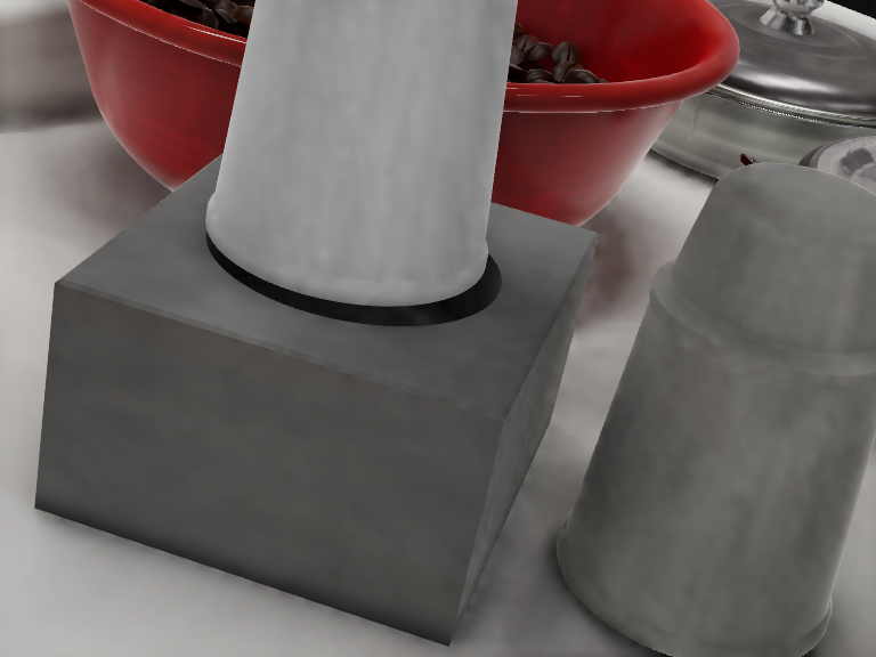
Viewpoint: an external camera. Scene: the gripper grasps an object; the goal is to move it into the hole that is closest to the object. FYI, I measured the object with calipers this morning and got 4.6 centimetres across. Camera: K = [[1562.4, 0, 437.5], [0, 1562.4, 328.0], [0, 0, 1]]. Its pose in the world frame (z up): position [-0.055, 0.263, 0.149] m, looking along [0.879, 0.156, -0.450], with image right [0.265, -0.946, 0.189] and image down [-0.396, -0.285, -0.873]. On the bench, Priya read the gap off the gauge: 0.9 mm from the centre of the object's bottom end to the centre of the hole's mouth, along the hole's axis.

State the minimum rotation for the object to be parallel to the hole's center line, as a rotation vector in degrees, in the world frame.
[0, 0, 0]
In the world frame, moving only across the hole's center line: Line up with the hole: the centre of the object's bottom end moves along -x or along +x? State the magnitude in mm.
-x, 1.8 mm
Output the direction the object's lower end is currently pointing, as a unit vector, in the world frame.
[0.01, -0.01, -1.00]
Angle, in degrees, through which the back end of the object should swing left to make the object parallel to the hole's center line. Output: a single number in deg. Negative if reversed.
0
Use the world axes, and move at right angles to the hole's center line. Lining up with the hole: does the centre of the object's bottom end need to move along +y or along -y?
-y
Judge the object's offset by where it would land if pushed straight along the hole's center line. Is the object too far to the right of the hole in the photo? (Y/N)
N
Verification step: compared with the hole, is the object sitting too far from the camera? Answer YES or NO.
YES
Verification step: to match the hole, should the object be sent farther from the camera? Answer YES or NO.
NO
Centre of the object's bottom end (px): (346, 240)
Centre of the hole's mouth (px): (355, 253)
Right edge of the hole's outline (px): (501, 280)
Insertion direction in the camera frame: [-0.19, 0.87, 0.45]
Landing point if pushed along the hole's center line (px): (345, 246)
